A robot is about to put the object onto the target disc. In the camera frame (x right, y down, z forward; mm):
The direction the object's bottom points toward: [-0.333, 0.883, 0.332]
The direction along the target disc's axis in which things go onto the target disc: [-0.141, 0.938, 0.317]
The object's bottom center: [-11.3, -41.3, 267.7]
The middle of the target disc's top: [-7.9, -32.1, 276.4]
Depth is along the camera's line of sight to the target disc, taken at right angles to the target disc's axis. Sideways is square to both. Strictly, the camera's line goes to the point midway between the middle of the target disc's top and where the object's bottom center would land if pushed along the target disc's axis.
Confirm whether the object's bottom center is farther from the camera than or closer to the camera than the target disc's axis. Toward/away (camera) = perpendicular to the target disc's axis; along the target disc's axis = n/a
Closer
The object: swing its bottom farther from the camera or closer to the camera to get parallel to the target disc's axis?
Closer
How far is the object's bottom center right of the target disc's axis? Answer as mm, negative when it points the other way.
-5.0
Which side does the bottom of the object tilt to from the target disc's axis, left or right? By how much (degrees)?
Left, 11 degrees
